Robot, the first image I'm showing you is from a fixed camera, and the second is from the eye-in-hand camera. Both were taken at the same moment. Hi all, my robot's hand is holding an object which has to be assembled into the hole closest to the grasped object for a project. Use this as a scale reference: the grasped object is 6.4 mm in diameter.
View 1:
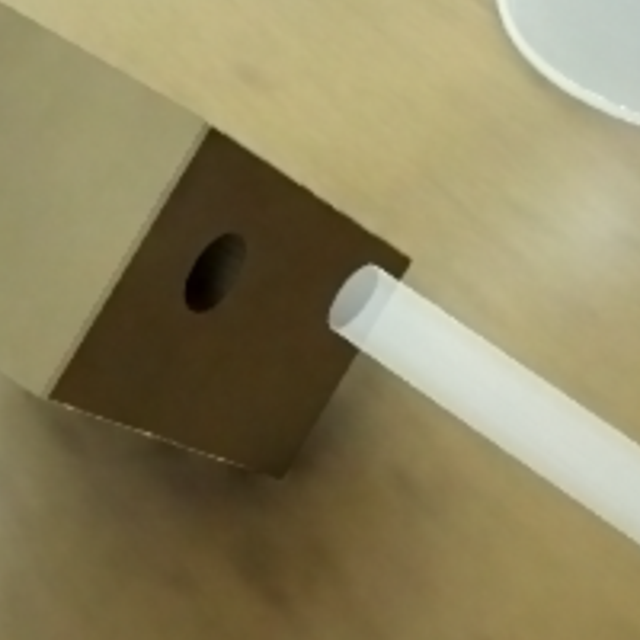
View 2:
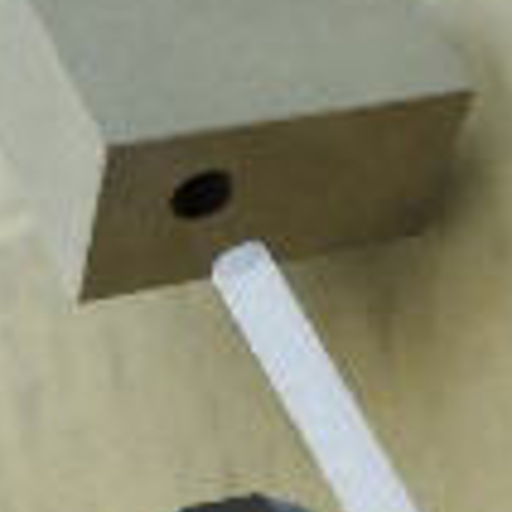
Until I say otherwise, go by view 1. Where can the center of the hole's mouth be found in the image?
(215, 272)
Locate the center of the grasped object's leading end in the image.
(353, 296)
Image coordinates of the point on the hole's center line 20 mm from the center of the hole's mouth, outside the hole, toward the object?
(391, 381)
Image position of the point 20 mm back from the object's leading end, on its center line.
(542, 427)
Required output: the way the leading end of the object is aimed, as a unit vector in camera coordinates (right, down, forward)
[-0.76, -0.50, 0.43]
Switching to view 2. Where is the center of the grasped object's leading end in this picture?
(238, 262)
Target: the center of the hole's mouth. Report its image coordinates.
(202, 195)
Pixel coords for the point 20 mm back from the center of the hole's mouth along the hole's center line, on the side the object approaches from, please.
(273, 323)
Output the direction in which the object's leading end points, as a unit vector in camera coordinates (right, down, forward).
[-0.49, -0.77, 0.40]
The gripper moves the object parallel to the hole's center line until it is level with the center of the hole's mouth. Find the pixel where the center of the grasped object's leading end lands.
(188, 171)
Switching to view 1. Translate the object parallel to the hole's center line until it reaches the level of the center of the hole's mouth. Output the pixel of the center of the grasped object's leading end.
(229, 221)
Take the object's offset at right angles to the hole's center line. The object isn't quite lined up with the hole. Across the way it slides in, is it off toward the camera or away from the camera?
toward
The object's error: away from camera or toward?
Toward the camera.
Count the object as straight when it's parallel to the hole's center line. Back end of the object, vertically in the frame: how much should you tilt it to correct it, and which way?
3°, up
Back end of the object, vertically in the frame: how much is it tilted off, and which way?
3°, down
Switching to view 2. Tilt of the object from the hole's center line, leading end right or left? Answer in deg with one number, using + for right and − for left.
-1
